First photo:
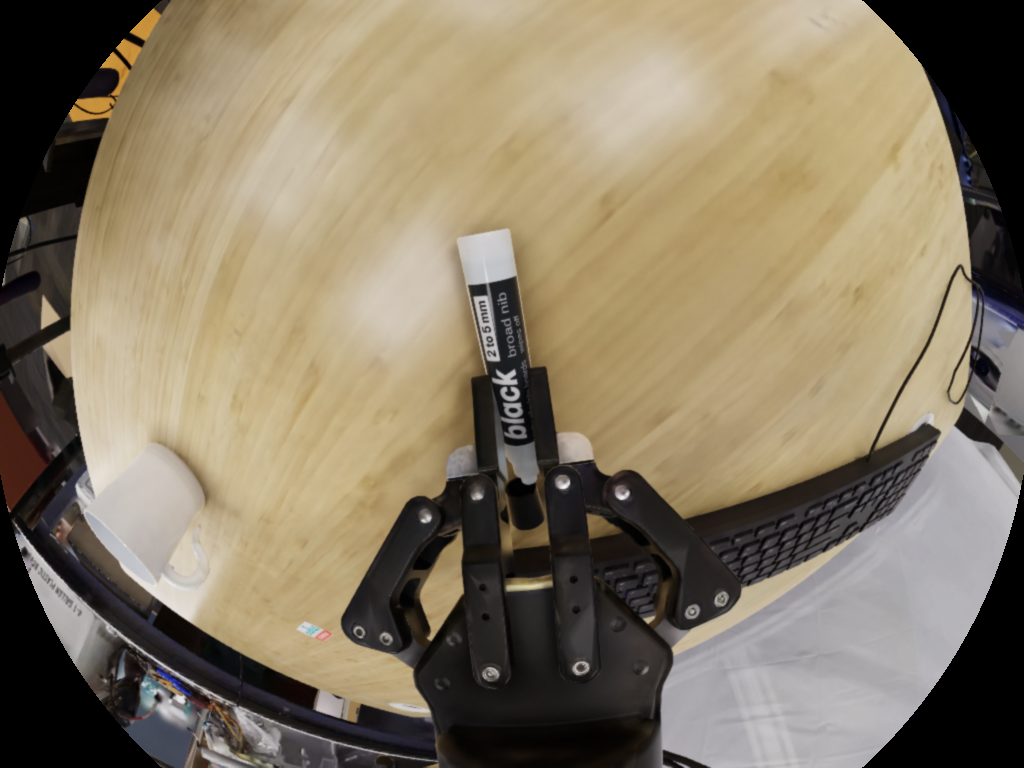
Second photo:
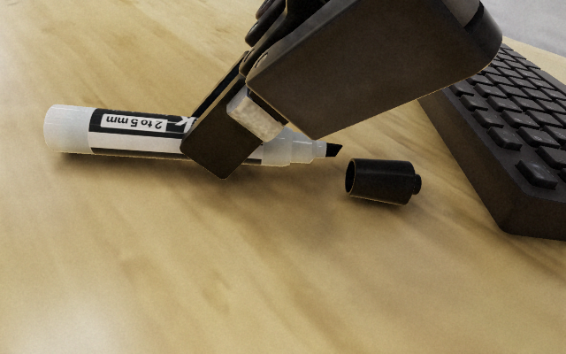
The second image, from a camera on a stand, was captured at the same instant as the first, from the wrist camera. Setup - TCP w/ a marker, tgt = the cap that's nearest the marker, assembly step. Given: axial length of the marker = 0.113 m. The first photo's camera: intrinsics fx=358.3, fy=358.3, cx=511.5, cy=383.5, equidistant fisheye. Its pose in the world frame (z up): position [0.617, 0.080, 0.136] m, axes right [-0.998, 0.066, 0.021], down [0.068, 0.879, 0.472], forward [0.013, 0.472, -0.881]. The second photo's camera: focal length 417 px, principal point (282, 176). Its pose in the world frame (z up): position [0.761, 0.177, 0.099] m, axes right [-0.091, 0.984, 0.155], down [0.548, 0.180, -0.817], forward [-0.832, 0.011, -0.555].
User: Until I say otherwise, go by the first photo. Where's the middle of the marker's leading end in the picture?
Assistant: (531, 491)
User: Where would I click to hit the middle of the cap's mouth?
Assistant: (520, 487)
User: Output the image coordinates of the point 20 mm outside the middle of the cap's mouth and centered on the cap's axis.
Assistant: (513, 456)
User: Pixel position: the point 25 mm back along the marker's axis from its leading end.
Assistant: (523, 448)
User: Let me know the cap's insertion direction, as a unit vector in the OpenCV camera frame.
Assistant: [0.18, 0.87, 0.47]
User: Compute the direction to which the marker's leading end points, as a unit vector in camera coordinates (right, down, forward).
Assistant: [0.17, 0.89, 0.42]
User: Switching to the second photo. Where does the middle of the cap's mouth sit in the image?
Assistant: (349, 176)
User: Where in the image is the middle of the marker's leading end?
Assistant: (341, 149)
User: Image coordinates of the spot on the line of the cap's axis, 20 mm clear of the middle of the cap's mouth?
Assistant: (301, 170)
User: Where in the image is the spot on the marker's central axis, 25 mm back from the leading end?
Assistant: (280, 144)
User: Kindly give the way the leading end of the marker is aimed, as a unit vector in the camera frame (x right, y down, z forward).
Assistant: [1.00, 0.08, 0.06]
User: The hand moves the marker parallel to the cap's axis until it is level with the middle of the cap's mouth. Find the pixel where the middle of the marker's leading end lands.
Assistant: (353, 150)
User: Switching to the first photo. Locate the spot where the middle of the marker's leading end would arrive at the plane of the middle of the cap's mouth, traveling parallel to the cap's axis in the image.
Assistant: (533, 498)
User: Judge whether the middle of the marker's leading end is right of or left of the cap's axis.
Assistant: right
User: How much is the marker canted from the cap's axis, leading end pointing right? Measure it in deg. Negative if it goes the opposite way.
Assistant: -1
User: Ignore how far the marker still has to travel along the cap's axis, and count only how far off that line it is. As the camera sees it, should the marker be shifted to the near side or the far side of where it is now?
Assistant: the far side
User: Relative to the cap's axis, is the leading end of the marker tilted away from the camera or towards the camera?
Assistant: towards
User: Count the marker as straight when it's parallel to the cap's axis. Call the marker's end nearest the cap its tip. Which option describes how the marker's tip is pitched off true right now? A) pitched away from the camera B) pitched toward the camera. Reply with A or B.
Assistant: B
